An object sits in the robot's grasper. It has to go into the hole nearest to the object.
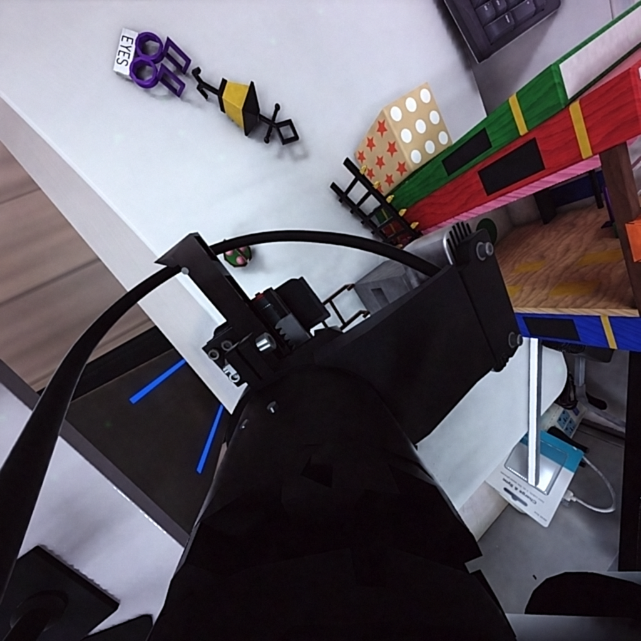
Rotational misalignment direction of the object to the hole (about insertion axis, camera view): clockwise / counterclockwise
clockwise
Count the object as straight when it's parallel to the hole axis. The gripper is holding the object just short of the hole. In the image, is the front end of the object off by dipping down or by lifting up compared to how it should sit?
up
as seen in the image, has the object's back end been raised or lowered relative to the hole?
it's been lowered.
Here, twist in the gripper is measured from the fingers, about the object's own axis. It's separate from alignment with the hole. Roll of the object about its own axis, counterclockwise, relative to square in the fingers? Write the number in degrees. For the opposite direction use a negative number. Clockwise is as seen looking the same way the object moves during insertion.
-5
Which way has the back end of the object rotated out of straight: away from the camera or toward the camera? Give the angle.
Toward the camera, 4°
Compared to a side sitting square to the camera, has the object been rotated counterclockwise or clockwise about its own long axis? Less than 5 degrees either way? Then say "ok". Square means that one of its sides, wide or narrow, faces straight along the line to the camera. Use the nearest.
clockwise
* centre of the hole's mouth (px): (384, 303)
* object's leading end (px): (357, 298)
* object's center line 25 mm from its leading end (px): (339, 314)
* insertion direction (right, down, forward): [0.78, -0.59, 0.19]
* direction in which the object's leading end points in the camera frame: [0.75, -0.61, 0.26]
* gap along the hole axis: 20 mm
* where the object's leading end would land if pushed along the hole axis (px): (372, 287)
